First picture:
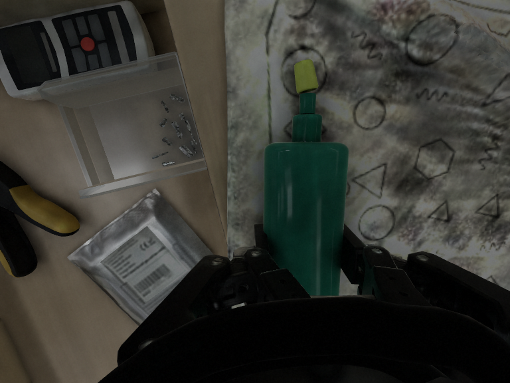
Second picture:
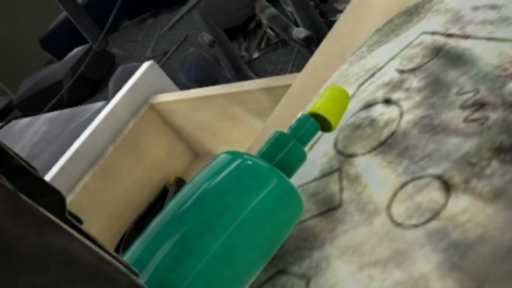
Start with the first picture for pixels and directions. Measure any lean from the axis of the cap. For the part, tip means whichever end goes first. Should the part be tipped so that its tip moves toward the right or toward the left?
Its tip should move toward the left.
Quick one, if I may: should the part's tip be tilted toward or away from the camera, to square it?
Toward
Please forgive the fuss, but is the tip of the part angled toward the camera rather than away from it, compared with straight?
No
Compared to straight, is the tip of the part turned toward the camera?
No
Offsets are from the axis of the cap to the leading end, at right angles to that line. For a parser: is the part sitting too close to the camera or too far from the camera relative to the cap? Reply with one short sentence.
It is too close to the camera.
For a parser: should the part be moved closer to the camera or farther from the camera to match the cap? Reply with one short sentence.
It should be moved farther from the camera.
